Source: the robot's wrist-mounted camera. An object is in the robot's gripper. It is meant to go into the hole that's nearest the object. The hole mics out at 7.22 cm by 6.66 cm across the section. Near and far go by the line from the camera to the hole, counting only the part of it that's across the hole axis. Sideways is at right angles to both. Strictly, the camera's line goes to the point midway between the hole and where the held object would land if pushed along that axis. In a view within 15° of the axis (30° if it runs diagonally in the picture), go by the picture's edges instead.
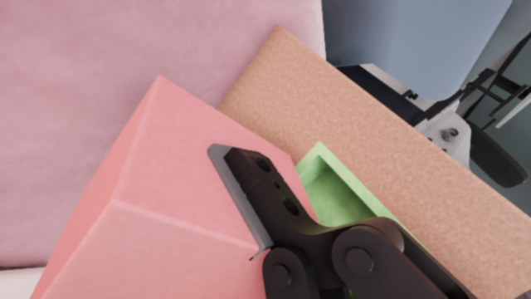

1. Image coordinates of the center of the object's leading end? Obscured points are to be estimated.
(257, 246)
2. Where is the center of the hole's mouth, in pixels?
(312, 255)
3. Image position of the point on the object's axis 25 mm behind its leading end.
(213, 232)
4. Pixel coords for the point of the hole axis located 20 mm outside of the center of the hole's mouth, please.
(292, 265)
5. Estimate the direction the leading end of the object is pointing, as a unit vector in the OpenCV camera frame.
[0.74, 0.44, 0.51]
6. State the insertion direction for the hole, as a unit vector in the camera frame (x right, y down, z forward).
[0.57, 0.12, 0.81]
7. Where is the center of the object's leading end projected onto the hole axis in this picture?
(297, 263)
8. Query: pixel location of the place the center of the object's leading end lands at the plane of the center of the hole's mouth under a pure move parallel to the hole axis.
(275, 241)
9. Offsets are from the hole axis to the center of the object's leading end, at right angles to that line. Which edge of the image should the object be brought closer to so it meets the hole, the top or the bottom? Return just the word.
bottom
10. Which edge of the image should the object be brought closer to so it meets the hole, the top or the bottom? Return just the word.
bottom
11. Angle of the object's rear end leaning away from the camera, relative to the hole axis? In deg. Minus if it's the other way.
7
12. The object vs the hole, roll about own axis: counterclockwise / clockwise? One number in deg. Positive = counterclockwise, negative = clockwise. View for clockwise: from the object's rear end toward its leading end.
-4
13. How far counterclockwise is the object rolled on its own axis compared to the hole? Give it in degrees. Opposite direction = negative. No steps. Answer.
-4
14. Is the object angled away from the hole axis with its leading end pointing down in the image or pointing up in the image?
down
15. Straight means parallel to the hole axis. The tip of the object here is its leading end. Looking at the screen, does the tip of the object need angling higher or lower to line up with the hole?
Higher
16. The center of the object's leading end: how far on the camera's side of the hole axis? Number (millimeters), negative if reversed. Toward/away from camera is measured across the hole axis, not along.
-17.4
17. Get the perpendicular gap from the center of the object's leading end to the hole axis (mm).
21.6
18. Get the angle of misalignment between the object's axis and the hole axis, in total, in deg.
27
